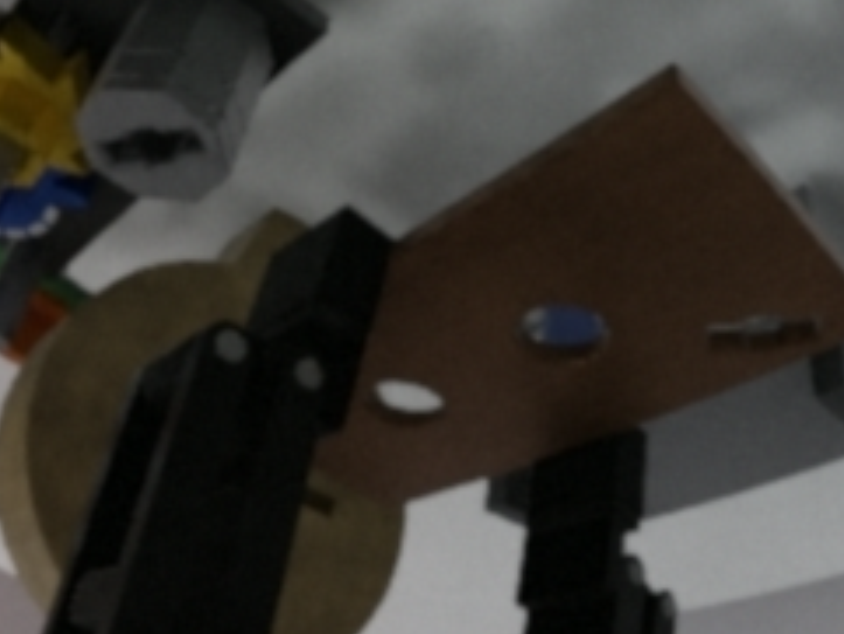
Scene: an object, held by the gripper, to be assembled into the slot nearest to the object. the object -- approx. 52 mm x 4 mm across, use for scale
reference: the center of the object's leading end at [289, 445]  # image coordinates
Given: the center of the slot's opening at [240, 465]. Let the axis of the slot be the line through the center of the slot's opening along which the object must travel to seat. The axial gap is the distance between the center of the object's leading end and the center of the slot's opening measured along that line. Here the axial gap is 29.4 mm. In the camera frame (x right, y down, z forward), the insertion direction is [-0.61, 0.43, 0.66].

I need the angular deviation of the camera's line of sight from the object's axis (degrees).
38.7
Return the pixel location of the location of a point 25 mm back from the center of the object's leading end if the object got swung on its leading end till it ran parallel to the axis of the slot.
[373, 414]
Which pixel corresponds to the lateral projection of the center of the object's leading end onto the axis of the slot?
[319, 436]
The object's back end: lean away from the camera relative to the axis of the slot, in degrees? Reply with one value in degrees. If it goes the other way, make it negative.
+1.3
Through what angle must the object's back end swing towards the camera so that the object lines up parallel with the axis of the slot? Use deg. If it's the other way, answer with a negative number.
+1.3
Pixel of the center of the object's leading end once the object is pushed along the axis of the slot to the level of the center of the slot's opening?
[212, 473]
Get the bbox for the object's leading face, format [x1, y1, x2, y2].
[174, 369, 391, 510]
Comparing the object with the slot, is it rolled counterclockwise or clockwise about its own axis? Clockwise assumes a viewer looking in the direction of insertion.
Clockwise
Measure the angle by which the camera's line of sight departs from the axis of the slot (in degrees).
34.0
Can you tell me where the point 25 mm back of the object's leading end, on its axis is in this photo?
[374, 410]
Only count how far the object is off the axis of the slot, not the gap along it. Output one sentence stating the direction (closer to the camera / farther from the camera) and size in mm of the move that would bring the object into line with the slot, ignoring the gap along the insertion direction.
Move it 7.6 mm farther from the camera.
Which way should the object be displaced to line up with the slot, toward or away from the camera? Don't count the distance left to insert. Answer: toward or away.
away
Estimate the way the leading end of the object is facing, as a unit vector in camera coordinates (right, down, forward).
[-0.62, 0.45, 0.64]
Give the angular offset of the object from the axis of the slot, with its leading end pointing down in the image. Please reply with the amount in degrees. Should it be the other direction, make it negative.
+1.2
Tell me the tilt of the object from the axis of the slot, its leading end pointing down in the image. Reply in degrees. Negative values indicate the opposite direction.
+1.2
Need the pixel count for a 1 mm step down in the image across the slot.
4.5
